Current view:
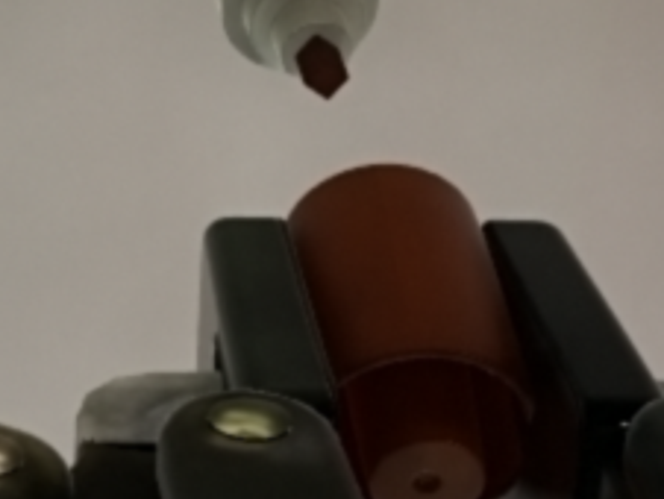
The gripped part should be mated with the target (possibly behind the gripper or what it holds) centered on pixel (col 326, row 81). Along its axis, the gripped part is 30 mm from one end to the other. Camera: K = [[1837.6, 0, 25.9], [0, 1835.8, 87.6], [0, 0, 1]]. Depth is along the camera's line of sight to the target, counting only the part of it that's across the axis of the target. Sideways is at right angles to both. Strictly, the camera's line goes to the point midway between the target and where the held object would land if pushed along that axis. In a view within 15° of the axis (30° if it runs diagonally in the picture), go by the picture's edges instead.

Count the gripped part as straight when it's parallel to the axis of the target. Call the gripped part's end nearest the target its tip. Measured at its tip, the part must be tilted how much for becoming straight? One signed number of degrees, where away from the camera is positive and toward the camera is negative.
+2°
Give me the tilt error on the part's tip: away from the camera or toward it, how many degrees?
Toward the camera, 2°
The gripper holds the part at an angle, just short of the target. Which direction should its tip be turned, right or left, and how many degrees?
Left, 5 degrees
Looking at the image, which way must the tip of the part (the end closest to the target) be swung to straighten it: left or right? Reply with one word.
left
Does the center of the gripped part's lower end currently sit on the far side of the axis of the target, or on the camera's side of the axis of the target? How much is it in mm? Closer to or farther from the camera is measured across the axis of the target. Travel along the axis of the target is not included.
Far side, 1.6 mm
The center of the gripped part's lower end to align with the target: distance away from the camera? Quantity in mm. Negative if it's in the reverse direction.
-1.6
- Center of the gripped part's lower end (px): (378, 241)
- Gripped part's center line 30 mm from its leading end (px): (426, 480)
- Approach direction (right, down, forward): [-0.03, -0.50, 0.86]
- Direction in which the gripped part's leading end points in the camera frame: [0.03, -0.55, 0.83]
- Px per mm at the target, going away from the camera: 8.2
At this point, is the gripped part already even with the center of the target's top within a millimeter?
No
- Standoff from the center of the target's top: 26.5 mm
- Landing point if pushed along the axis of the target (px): (328, 95)
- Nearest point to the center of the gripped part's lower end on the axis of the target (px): (376, 227)
